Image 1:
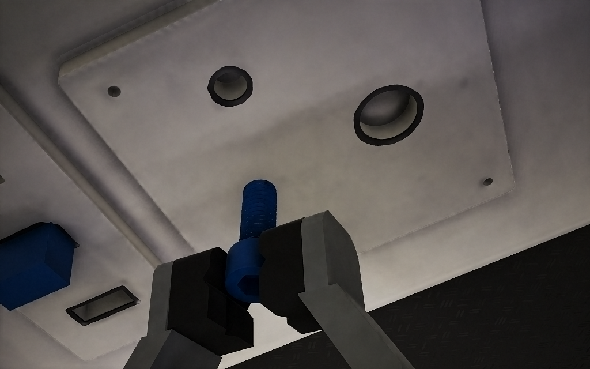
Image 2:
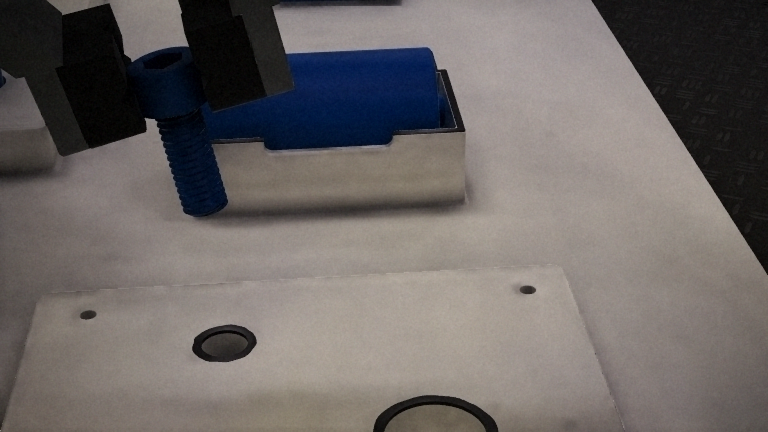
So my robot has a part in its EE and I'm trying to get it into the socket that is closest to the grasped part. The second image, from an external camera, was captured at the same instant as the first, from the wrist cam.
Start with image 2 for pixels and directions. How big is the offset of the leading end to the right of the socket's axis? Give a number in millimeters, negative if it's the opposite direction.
-1.1
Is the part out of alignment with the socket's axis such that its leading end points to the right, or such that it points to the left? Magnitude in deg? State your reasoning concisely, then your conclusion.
Leading end at (205, 206)
20 mm back along its center line: (175, 104)
If it were straight, that would be at (196, 102)
The difference has a component of 20.9 px to the left
At about 5.97 px/mm, that's 20.9 / 5.97 = 3.5 mm
Its rear end leans asin(3.5 / 20) = 10° that way, so its leading end points to the right
Answer: 10 degrees right
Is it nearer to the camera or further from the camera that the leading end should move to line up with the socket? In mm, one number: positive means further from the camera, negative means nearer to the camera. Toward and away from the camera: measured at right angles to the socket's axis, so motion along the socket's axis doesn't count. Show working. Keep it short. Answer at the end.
Image 2: leading end at (205, 206), socket at (224, 343)
Image 1: leading end at (260, 191), socket at (230, 87)
Let g be the gap along the axis, d the offset away from image 2's camera, and s the offset to the right in image 2
s ≈ -1.1 mm
In image 2 it looks 24.2 mm out along the axis: 0.83 g + 0.56 d = 24.2
In image 1 it looks 25.7 mm out along the axis: 0.53 g - 0.79 d - 0.31 s = 25.7
Solving: g = 35.0 mm, d = -8.6 mm
Answer: +8.6
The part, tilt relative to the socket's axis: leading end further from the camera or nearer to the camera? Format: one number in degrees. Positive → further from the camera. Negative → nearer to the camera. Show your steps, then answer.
Leading end at (205, 206)
20 mm back along its center line: (175, 104)
If it were straight, that would be at (196, 102)
The difference has a component of 2.0 px further from the camera
At about 2.37 px/mm, that's 2.0 / 2.37 = 0.8 mm
Its rear end leans asin(0.8 / 20) = 2° that way, so its leading end points nearer to the camera
Answer: -2
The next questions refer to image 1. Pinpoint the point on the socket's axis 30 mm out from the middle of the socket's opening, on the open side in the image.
(243, 153)
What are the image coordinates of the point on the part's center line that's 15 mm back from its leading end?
(257, 238)
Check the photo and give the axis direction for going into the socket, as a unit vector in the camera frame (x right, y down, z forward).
[-0.18, -0.65, 0.74]
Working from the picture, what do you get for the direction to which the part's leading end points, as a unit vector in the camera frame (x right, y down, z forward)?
[-0.01, -0.69, 0.73]
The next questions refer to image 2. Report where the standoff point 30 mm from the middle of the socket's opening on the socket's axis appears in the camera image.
(212, 208)
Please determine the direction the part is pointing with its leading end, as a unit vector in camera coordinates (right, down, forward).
[0.20, 0.87, 0.46]
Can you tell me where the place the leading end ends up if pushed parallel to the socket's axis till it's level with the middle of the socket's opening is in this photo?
(221, 369)
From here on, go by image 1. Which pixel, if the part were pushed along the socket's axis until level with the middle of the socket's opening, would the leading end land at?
(243, 111)
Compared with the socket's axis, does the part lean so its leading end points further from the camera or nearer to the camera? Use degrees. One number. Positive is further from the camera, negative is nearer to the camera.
-1
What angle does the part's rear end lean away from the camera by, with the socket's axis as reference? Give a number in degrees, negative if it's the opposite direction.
+1
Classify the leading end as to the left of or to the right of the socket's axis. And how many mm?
2.0 mm right
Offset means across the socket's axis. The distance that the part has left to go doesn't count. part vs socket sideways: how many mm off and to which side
2.0 mm, right
